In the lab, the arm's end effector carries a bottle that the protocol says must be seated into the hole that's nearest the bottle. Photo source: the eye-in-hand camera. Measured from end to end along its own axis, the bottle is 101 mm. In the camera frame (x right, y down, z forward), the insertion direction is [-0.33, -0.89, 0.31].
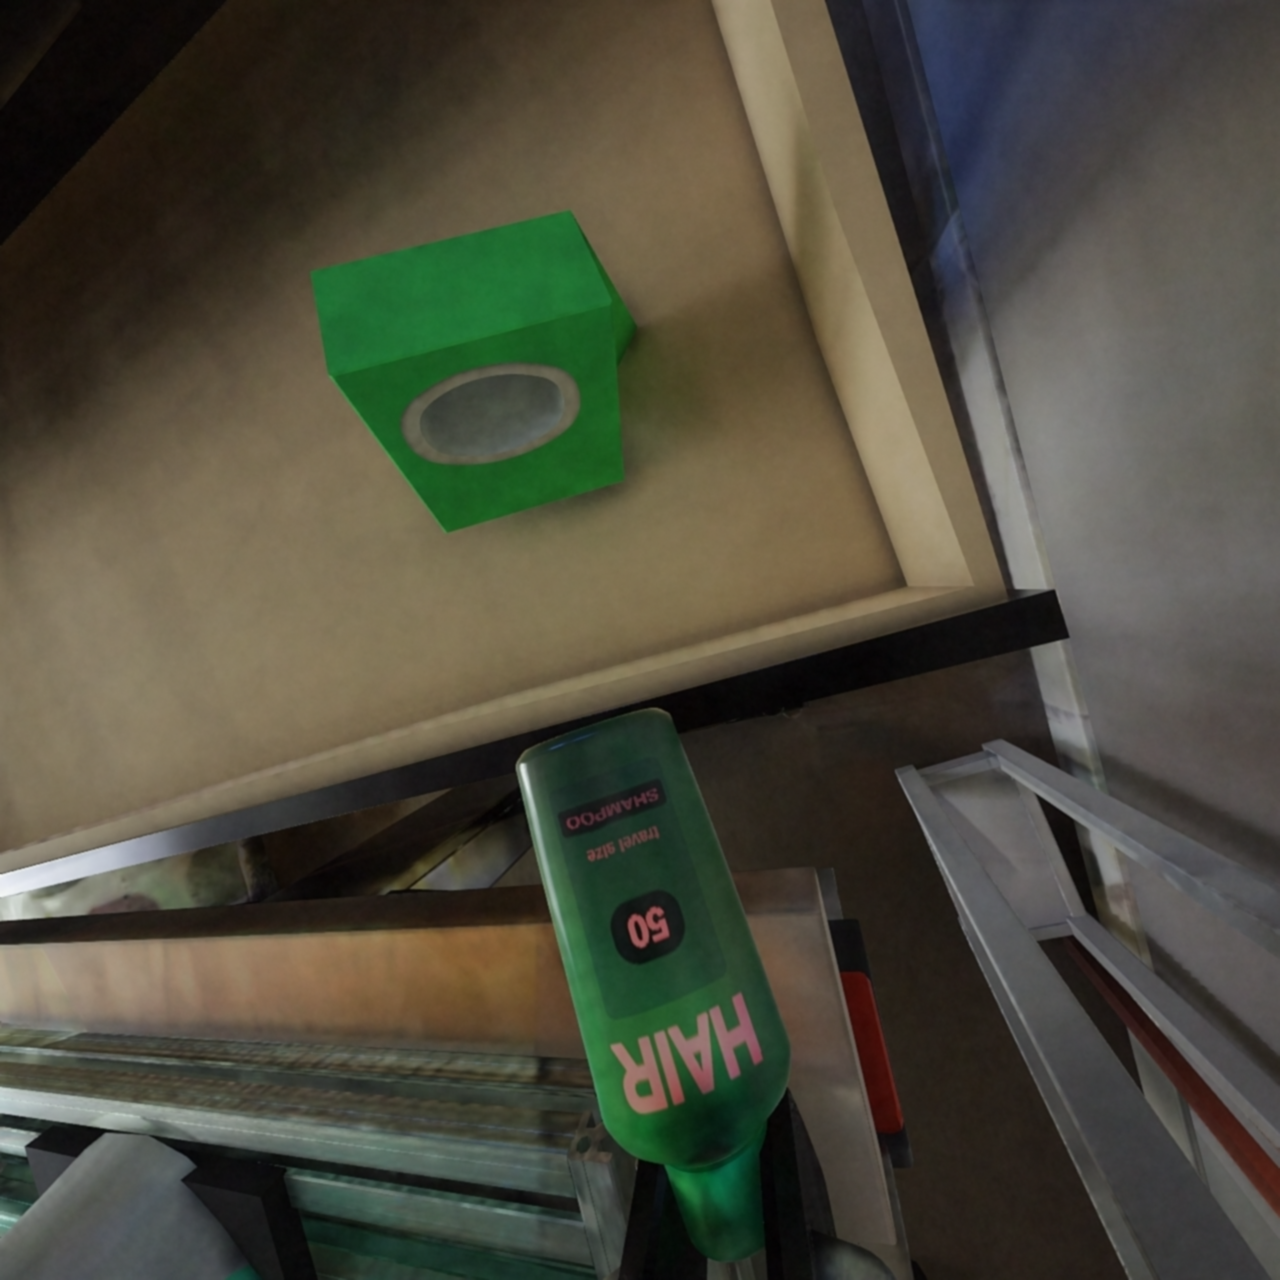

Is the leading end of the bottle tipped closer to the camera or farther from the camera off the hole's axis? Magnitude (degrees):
closer, 4 degrees
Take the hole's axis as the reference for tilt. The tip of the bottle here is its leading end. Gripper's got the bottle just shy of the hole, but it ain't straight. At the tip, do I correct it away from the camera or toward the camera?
Away
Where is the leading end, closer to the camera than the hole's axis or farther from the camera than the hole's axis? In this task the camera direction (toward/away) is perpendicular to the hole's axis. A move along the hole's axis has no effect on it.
farther
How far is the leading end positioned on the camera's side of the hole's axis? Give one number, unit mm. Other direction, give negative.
-3.0
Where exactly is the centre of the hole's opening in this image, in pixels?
(494, 418)
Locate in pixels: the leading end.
(591, 729)
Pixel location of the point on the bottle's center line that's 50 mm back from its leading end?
(656, 941)
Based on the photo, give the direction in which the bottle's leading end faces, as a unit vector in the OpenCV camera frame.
[-0.32, -0.92, 0.24]
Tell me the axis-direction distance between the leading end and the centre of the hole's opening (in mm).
102.0 mm
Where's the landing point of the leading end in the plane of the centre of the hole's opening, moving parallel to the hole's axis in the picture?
(496, 425)
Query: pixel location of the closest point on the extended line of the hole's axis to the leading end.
(590, 727)
